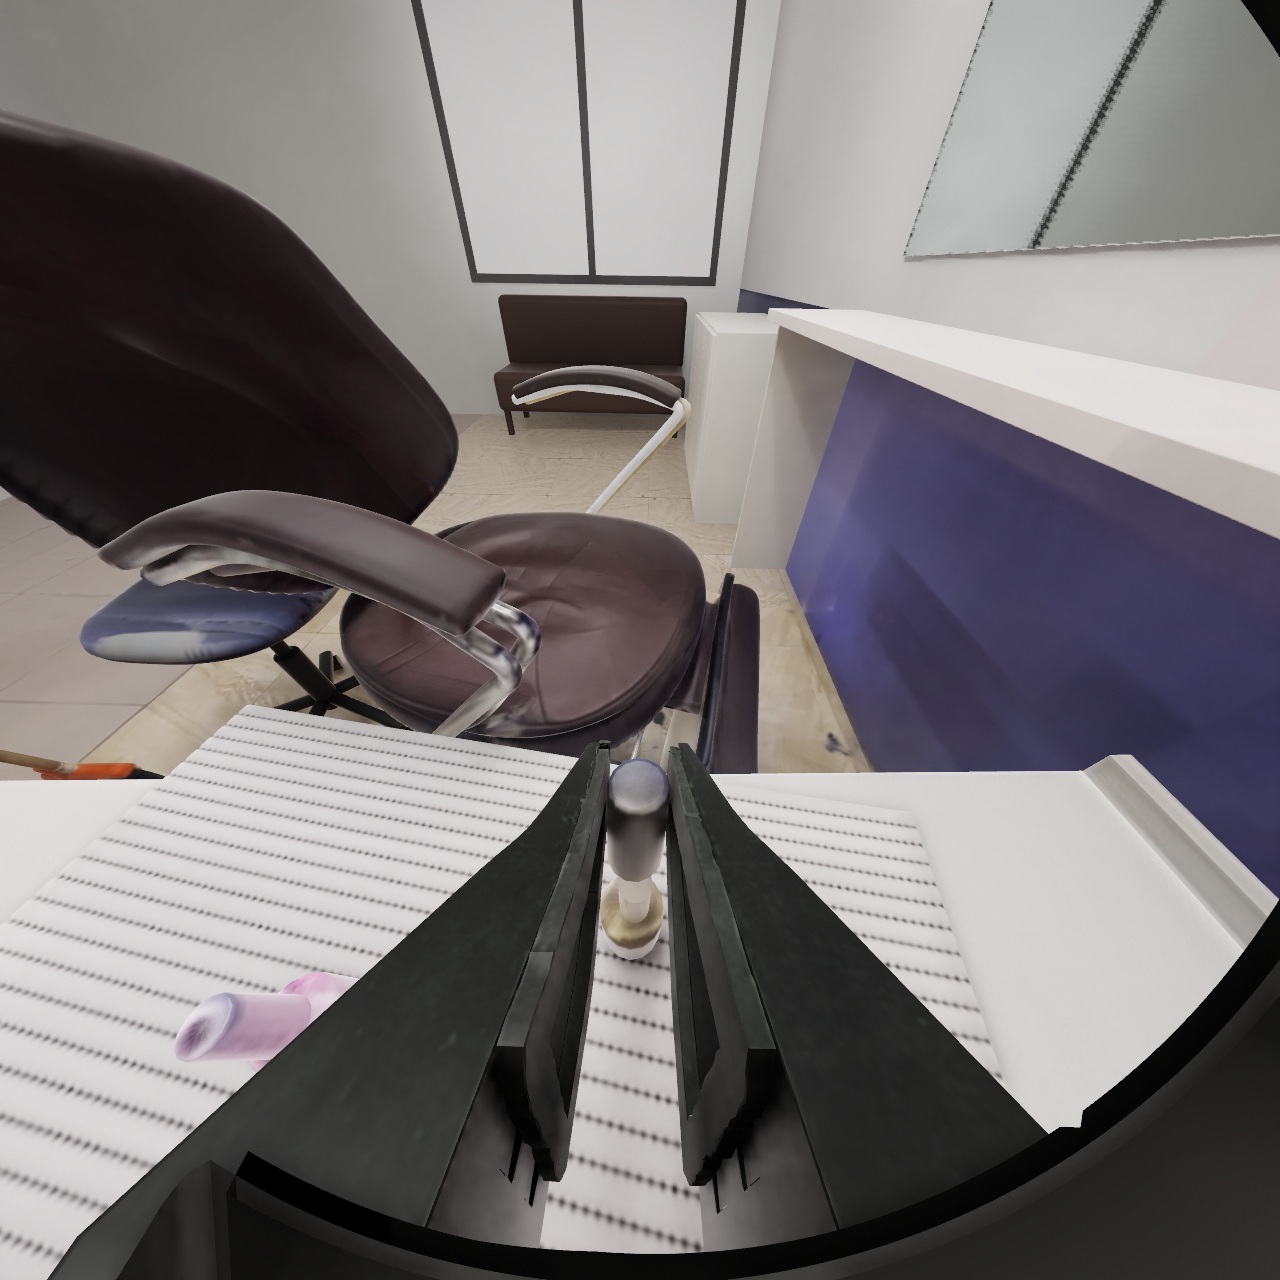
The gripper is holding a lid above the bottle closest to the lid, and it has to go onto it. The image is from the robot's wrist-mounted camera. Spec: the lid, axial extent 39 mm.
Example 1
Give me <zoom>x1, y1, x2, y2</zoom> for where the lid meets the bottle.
<zoom>520, 730, 720, 930</zoom>
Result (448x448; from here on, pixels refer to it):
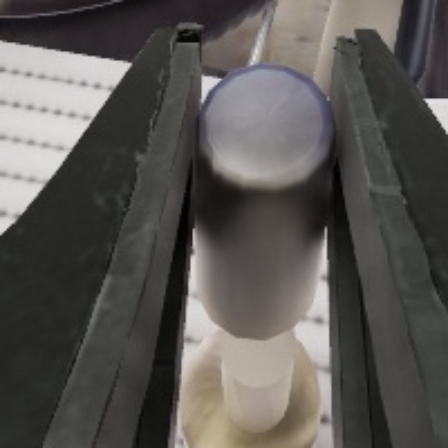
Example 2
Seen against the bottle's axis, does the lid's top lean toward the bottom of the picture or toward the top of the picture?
Up
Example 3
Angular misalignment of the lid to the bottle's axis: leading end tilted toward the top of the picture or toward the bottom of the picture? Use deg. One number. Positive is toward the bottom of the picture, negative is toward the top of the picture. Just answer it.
4
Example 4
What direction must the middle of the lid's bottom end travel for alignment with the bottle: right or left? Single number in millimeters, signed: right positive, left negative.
0
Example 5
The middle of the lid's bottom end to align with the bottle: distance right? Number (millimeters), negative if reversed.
0
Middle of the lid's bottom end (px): (256,275)
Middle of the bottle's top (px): (257,341)
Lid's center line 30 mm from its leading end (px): (264,161)
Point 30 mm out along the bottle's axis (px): (258,277)
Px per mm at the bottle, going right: 6.5
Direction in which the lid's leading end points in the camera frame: [-0.03, 0.76, 0.65]
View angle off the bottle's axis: 13°
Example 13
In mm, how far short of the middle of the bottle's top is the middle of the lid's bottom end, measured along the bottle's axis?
Can't tell exactly when looking along the axis: probably 19 to 36 mm. A side view would help.
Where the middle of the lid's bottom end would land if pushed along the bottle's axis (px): (256,343)
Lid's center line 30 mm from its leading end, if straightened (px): (257,179)
